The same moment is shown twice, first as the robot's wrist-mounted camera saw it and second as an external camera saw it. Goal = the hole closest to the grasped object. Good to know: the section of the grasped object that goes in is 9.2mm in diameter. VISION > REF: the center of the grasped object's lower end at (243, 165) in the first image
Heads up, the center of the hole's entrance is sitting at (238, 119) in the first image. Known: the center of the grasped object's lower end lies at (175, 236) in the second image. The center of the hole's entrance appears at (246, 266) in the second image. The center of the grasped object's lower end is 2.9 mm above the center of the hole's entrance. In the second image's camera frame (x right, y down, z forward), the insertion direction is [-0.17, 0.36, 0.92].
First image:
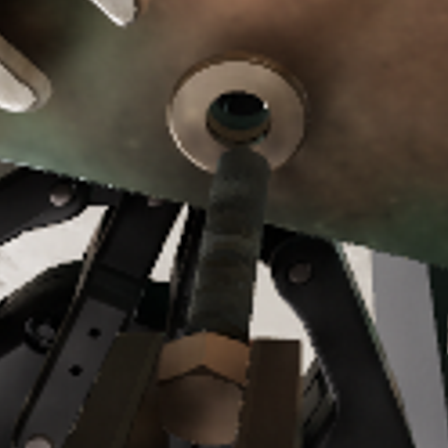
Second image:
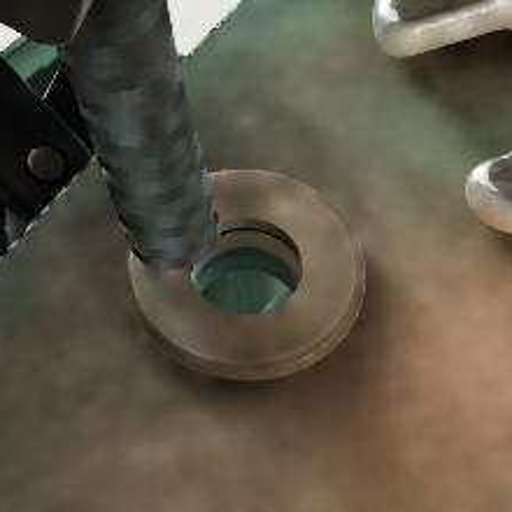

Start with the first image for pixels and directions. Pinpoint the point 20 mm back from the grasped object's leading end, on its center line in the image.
(229, 256)

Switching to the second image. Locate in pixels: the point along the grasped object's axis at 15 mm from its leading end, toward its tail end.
(142, 130)

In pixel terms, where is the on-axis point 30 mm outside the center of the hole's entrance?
(245, 70)

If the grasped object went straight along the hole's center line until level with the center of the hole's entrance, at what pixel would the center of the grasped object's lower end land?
(177, 252)

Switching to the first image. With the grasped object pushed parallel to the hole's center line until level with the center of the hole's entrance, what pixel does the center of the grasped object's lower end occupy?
(244, 155)

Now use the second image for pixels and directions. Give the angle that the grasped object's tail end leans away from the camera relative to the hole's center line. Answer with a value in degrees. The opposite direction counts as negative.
6

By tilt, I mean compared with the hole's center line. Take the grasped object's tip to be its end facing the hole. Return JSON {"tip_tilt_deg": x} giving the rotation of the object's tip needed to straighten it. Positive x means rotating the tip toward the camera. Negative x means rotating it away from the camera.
{"tip_tilt_deg": -6}

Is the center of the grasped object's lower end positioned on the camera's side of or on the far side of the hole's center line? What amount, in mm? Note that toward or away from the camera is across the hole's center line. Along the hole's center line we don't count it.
1.7 mm to the far side

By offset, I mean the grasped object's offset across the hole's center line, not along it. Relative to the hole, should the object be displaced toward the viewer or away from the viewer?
Toward the viewer

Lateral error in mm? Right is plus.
-6.7 mm

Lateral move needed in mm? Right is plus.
6.7 mm

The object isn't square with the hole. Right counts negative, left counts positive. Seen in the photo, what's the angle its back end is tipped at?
8°
